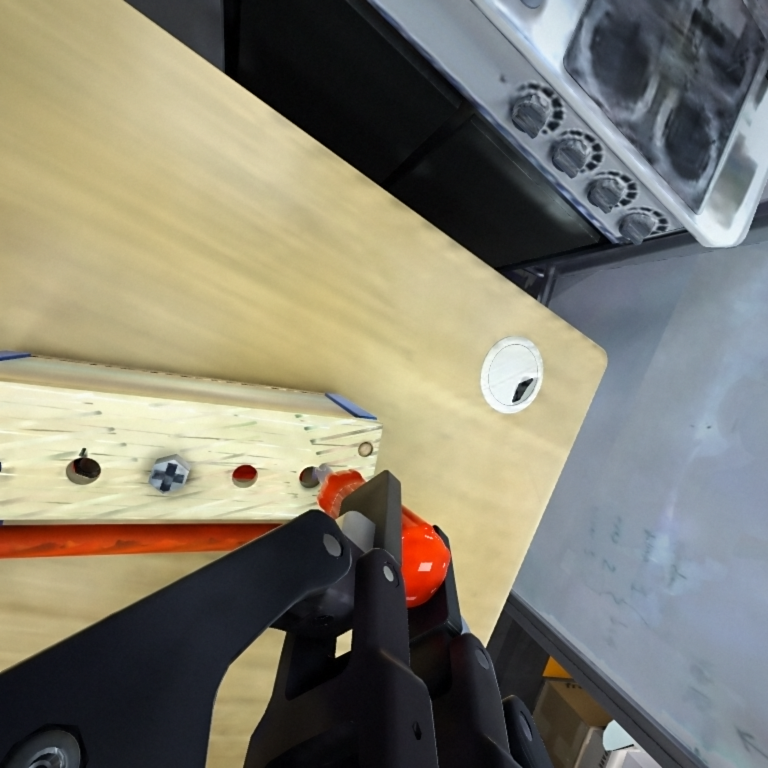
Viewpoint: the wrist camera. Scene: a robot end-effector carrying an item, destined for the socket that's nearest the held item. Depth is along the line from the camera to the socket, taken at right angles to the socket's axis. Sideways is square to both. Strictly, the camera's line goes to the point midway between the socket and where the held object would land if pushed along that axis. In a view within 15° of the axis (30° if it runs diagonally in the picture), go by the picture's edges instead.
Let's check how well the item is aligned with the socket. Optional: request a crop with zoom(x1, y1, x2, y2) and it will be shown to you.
zoom(260, 410, 360, 510)
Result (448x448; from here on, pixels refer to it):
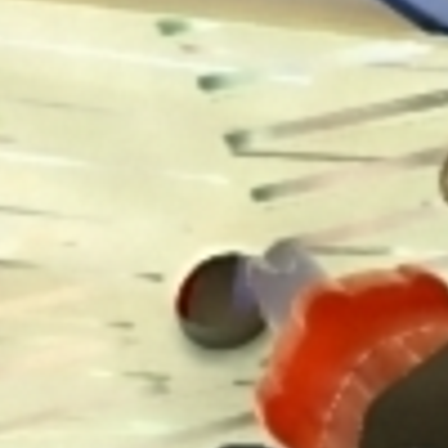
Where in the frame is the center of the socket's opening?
[227, 301]
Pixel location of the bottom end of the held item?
[265, 265]
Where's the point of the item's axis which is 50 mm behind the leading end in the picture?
[360, 364]
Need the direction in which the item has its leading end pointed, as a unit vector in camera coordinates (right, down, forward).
[-0.37, -0.01, 0.93]
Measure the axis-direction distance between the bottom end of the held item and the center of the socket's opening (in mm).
14.4 mm
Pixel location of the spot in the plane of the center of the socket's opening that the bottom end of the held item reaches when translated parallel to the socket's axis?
[244, 230]
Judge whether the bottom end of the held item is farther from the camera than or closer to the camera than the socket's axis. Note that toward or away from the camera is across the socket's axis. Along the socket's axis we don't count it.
Closer
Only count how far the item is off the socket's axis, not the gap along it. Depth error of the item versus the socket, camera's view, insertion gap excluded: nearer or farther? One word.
nearer
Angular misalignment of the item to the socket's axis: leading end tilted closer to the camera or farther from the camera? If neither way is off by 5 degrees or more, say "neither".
Farther
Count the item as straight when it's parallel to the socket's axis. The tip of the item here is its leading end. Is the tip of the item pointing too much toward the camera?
No
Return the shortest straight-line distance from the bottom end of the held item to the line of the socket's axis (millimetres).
10.8 mm
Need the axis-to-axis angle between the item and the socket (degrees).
8 degrees
